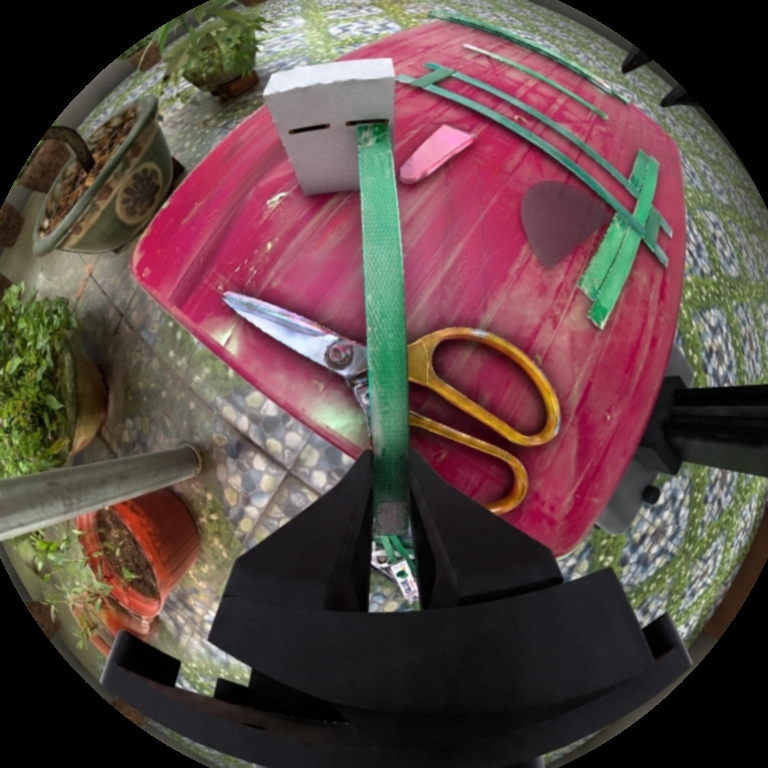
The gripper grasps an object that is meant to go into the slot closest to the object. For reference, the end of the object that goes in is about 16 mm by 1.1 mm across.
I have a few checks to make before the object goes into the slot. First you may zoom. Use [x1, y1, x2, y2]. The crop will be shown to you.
[330, 100, 430, 200]
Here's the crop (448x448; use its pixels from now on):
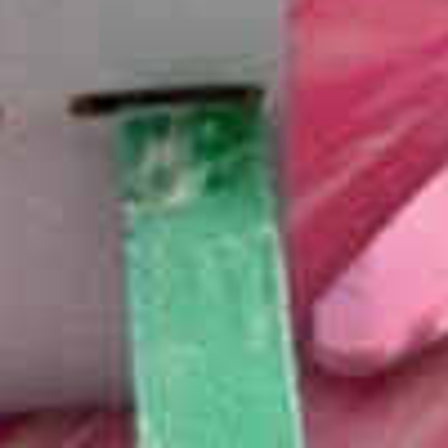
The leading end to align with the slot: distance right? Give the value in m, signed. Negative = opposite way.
-0.0026
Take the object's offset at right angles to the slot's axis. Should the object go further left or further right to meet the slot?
left
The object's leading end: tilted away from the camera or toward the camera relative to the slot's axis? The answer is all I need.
Toward
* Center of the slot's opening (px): (166, 99)
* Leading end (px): (189, 107)
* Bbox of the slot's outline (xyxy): [85, 86, 246, 114]
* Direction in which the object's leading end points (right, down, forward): [-0.05, -1.00, -0.08]
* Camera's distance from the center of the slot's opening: 16.6 cm
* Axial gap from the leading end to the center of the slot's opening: 0.0015 m
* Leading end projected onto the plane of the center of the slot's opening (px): (189, 100)
